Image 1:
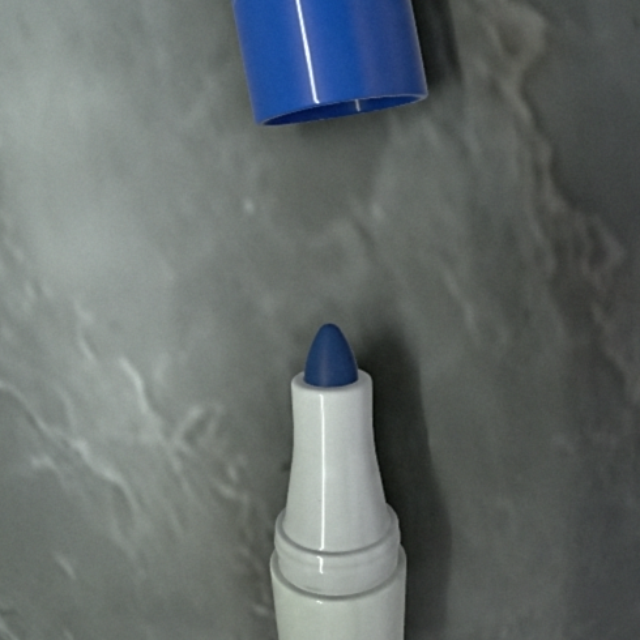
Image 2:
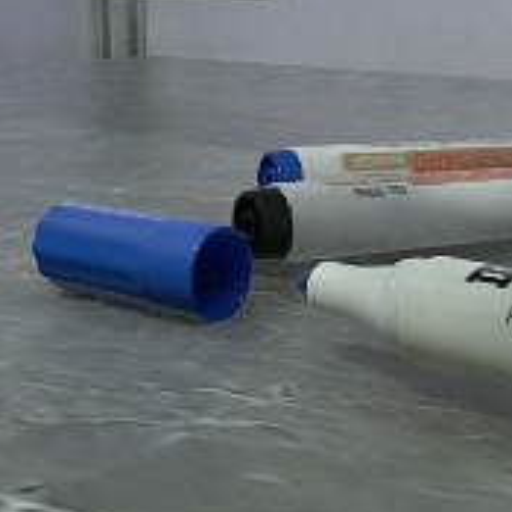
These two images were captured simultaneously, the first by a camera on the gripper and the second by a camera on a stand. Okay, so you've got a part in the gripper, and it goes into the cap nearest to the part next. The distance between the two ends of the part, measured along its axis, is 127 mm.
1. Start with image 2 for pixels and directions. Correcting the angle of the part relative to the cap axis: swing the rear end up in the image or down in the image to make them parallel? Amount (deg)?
up, 1°
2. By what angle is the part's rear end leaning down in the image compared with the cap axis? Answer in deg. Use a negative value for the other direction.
1
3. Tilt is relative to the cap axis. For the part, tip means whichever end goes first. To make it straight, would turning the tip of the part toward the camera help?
Yes
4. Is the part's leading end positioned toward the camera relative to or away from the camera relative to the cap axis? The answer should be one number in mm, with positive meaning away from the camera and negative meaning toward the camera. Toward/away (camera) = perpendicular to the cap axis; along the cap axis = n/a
-4.5
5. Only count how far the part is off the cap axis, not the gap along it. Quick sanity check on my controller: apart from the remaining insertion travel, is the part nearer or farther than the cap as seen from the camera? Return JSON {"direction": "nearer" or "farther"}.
{"direction": "nearer"}
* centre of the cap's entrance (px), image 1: (341, 109)
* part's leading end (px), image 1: (329, 323)
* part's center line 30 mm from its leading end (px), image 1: (339, 604)
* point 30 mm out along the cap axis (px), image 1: (396, 439)
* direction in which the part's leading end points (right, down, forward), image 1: [-0.03, -0.90, -0.44]
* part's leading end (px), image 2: (298, 281)
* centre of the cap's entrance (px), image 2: (222, 274)
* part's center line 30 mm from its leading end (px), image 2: (472, 320)
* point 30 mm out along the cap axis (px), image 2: (392, 307)
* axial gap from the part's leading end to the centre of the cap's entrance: 17.3 mm
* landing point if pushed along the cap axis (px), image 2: (203, 263)
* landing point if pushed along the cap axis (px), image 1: (290, 116)
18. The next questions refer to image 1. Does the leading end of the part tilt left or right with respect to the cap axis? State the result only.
right
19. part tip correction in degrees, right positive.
-8
